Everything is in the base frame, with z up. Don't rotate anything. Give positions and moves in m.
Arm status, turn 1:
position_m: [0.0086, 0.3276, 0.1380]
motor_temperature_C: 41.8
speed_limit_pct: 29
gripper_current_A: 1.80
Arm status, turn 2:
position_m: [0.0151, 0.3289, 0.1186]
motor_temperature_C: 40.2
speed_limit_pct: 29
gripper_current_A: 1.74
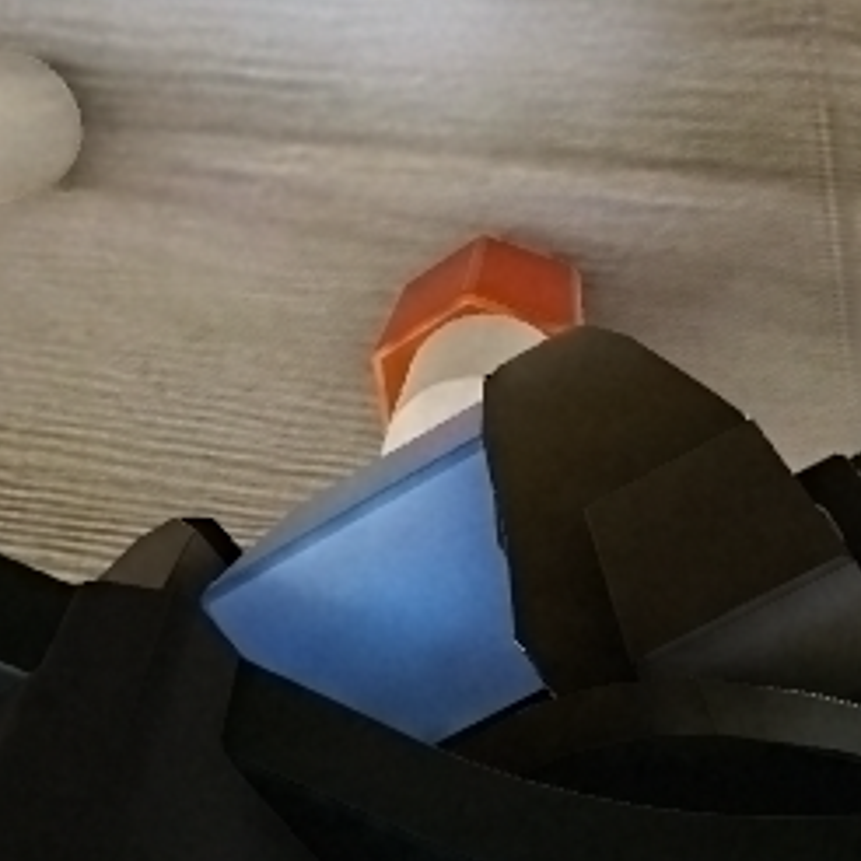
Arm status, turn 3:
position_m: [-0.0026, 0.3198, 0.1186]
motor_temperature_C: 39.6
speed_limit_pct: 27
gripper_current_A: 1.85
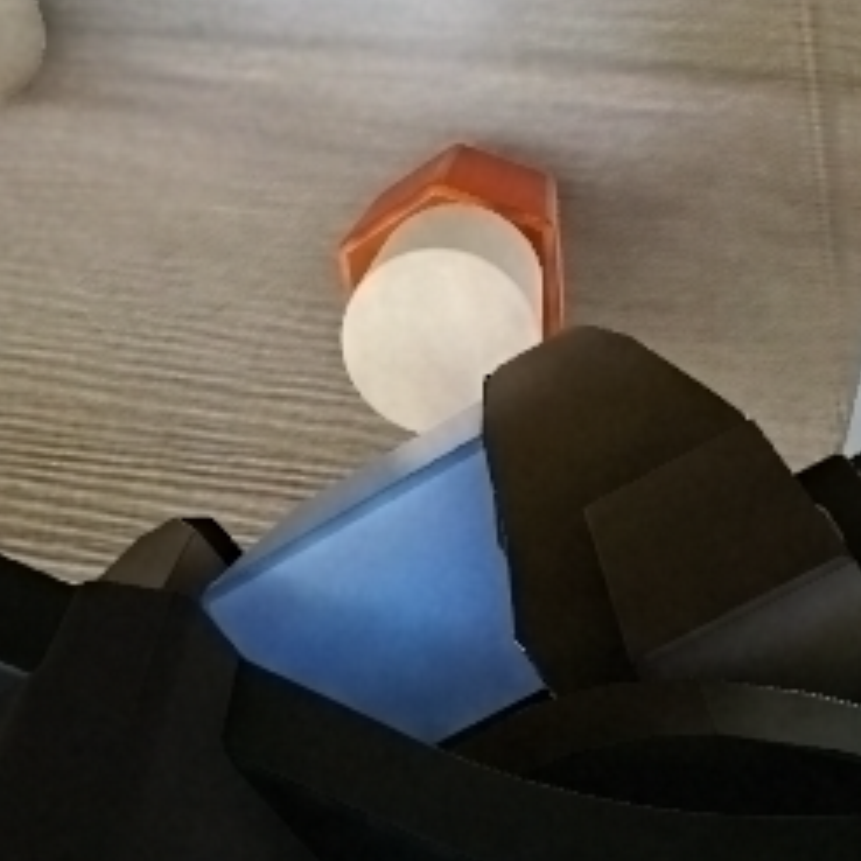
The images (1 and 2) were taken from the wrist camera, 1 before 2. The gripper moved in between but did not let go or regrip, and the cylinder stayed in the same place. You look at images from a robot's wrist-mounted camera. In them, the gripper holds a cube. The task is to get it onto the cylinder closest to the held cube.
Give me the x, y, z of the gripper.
[-0.0026, 0.3198, 0.1186]
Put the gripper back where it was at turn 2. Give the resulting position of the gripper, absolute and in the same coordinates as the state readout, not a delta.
[0.0151, 0.3289, 0.1186]
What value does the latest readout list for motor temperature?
39.6 C
